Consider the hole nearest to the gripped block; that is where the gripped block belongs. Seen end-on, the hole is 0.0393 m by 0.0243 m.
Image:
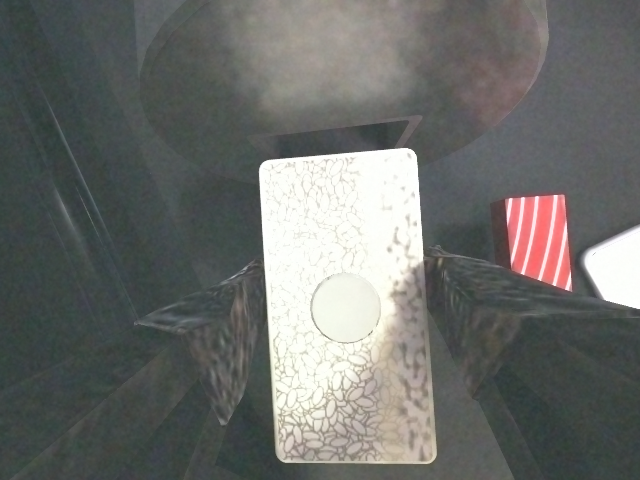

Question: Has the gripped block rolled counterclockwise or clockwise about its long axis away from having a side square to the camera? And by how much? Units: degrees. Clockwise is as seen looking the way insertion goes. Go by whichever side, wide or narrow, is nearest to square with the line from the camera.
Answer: Clockwise, 2 deg

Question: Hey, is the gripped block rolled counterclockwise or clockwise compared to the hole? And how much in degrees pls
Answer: Clockwise, 1 deg

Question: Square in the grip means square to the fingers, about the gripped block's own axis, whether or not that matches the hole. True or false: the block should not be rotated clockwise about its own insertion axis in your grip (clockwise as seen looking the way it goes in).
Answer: True

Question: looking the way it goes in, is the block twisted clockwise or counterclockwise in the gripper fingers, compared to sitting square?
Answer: clockwise

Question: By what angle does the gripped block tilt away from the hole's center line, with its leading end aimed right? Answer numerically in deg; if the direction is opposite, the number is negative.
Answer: 1

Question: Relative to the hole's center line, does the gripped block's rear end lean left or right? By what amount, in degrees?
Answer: Left, 1 deg

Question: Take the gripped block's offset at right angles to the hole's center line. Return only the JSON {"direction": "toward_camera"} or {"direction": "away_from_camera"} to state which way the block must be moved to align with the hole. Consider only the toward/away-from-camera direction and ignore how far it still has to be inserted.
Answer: {"direction": "away_from_camera"}

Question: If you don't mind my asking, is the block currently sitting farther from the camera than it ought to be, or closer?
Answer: closer
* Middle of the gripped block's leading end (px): [334, 168]
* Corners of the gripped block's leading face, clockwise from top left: [257, 158], [416, 144], [390, 175], [280, 184]
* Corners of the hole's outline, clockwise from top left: [256, 137], [411, 119], [388, 157], [281, 169]
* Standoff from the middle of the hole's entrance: 8.2 mm
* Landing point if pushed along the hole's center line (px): [332, 139]
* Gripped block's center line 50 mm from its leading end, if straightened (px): [348, 347]
